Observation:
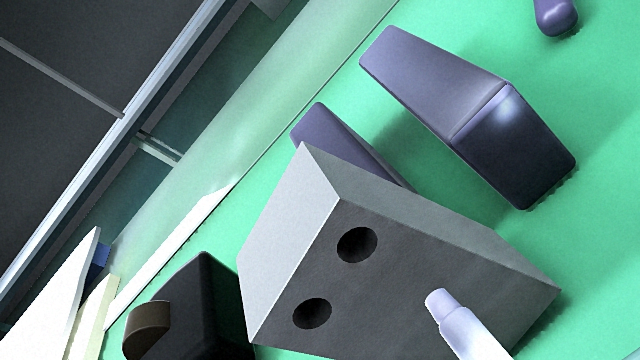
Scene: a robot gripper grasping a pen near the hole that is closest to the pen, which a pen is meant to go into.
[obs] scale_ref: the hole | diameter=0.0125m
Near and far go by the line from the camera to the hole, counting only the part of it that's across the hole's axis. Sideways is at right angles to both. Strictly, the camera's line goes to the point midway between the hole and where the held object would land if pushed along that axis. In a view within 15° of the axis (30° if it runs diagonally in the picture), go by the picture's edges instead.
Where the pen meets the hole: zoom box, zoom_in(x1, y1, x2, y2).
zoom_in(290, 110, 540, 360)
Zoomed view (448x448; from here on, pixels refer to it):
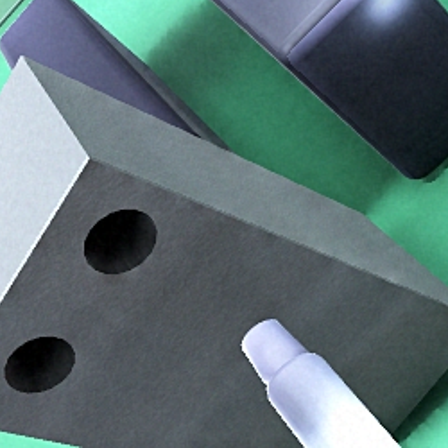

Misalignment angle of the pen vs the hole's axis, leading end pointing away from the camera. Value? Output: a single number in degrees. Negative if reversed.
-10

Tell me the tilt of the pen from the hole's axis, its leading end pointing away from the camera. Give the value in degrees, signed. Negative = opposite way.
-10

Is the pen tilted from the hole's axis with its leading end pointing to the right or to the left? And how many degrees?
3 degrees left

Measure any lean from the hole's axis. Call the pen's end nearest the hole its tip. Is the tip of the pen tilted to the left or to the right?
The tip is tilted to the left.

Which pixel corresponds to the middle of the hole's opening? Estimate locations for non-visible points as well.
(120, 242)

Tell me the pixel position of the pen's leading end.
(260, 335)

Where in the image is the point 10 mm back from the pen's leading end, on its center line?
(313, 400)

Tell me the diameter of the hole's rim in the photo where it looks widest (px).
79

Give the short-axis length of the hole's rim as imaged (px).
59

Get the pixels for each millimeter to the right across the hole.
6.3

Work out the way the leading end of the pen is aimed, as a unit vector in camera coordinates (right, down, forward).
[-0.39, -0.52, 0.76]

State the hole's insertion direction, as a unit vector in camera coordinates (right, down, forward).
[-0.27, -0.43, 0.86]

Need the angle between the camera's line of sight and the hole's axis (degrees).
41

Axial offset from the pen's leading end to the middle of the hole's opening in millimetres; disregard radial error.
29.5 mm

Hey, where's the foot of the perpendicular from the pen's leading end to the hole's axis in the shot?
(203, 377)

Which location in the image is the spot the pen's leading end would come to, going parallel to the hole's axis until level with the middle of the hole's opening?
(165, 209)

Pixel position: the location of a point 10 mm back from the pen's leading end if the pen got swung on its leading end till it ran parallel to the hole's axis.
(306, 396)

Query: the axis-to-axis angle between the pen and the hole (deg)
10
